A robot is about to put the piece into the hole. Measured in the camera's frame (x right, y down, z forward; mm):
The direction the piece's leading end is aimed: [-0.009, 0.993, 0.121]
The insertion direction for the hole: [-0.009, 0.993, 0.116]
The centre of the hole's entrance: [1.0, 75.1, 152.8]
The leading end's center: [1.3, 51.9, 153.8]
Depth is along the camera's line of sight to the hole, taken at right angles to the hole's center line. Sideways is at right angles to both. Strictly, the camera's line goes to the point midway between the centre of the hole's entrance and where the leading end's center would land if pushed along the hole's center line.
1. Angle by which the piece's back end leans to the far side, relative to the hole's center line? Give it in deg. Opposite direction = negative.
0
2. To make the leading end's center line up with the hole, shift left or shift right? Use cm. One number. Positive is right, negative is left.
-0.01
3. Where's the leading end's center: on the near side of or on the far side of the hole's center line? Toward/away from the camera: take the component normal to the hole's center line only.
Far side
